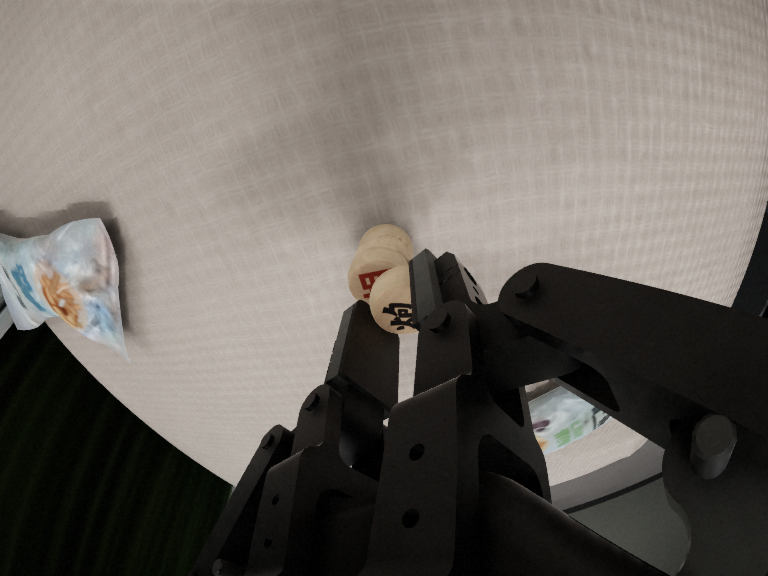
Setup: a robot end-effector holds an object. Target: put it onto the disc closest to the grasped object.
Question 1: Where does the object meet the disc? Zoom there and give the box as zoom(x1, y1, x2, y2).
zoom(340, 200, 530, 390)
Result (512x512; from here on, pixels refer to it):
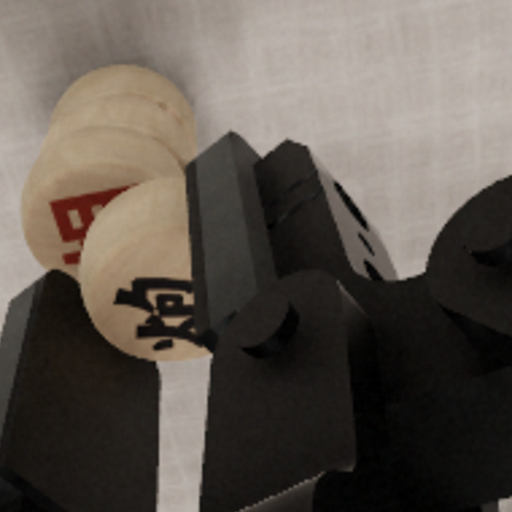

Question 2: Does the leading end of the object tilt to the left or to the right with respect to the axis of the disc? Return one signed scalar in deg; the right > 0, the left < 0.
-4

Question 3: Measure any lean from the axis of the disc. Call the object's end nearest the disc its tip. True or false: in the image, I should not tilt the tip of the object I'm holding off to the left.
True

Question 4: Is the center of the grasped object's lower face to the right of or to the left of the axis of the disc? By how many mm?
right, 8.9 mm

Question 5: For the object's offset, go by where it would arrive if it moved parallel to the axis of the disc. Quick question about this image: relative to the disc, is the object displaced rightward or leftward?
It's displaced rightward.

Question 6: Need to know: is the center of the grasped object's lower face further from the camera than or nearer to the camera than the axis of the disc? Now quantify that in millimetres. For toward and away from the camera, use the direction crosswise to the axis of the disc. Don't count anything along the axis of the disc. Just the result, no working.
nearer, 2.4 mm

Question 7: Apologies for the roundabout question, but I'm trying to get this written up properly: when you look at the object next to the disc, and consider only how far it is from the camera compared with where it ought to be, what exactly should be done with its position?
Move it farther from the camera
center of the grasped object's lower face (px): [171, 245]
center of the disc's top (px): [105, 232]
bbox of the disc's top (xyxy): [22, 163, 188, 295]
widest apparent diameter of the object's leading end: 177 px
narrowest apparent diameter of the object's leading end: 138 px
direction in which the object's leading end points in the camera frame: [-0.07, -0.61, 0.79]
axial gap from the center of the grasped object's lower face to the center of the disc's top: 6.3 mm
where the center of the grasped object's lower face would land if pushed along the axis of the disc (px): [169, 217]
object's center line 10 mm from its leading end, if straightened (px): [174, 296]
